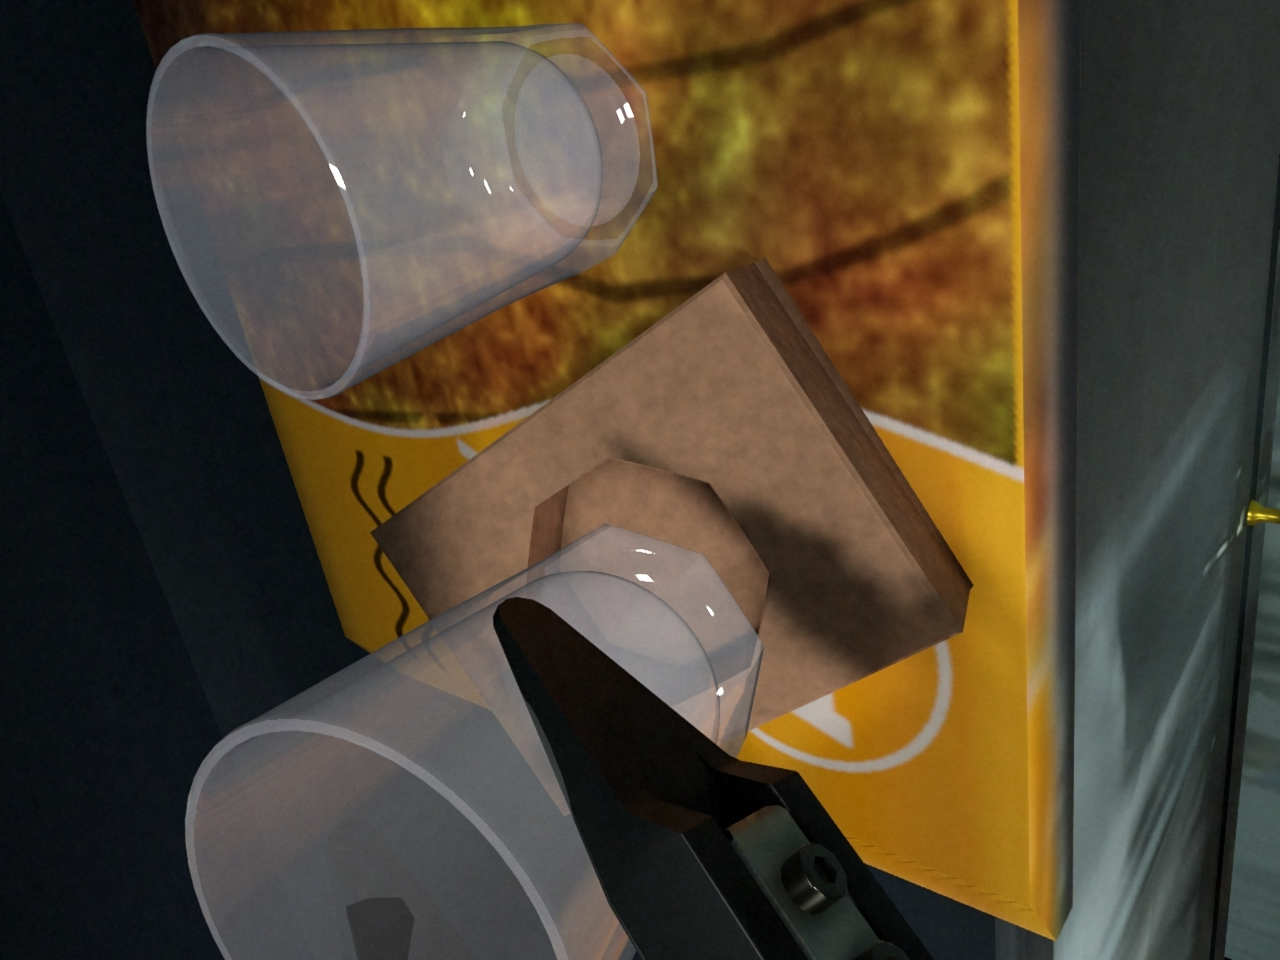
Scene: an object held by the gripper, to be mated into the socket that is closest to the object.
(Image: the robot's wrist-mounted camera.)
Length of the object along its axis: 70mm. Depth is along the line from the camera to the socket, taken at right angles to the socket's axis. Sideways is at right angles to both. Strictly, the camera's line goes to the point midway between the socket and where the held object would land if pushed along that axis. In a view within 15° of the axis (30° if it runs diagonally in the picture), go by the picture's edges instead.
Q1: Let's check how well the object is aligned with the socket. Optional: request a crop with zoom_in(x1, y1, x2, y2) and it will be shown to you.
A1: zoom_in(230, 200, 990, 960)
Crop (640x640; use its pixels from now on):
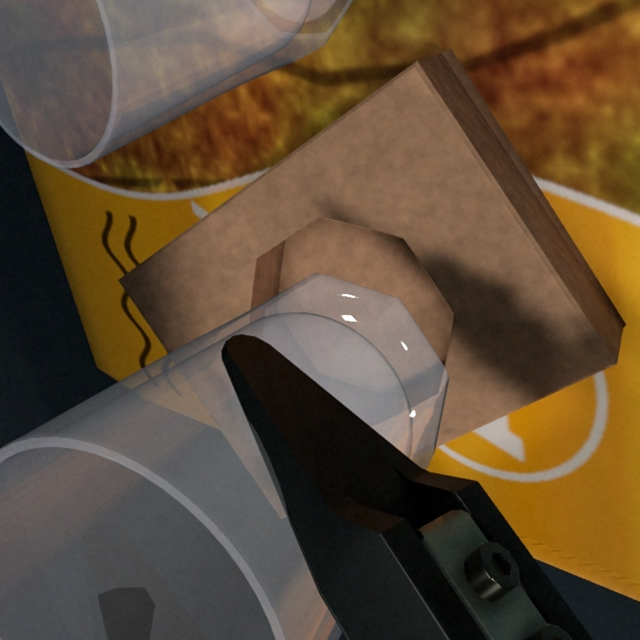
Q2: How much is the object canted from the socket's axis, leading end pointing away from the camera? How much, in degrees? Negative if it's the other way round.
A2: -4
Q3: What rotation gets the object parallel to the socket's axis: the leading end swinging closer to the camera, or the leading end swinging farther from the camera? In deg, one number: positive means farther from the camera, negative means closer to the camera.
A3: 4
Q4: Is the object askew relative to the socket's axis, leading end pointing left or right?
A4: right
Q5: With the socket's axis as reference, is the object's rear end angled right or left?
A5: left
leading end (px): (349, 372)
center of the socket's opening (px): (345, 324)
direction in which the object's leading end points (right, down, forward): [0.42, -0.30, 0.85]
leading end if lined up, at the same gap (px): (324, 346)
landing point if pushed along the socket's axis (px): (369, 348)
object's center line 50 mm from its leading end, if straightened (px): (224, 522)
